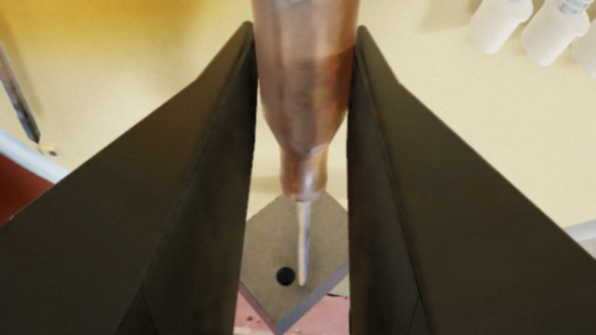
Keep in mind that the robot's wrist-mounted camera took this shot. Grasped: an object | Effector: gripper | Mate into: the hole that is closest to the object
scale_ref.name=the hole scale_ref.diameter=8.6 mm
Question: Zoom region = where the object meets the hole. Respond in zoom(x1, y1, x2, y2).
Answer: zoom(250, 230, 350, 330)
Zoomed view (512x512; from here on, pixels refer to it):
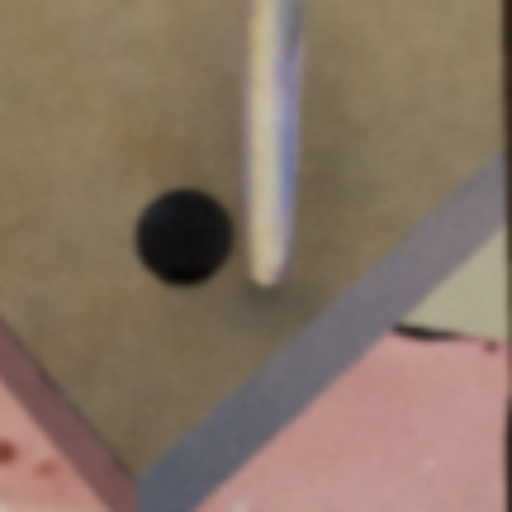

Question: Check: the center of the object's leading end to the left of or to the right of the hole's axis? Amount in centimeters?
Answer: 0.7 cm right

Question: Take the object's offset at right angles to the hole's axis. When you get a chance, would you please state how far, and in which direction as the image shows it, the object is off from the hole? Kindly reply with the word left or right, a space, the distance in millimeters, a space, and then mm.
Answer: right 7 mm

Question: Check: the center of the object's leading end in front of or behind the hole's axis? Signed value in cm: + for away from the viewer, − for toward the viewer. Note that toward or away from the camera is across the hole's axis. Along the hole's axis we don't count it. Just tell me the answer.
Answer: -0.3

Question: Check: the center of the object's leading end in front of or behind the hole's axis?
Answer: in front

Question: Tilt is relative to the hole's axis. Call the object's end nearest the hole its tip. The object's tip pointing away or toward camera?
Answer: toward

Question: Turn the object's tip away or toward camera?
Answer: away

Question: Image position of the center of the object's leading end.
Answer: [268, 262]

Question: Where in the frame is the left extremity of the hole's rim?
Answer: [134, 236]

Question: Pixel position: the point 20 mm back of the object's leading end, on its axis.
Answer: [269, 163]

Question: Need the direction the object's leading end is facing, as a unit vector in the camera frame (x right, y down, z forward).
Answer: [0.00, 0.60, 0.80]

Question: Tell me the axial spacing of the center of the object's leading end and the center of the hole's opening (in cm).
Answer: 0.2

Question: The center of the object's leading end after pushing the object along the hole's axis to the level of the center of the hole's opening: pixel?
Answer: [268, 268]

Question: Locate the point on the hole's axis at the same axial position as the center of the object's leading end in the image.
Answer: [184, 230]
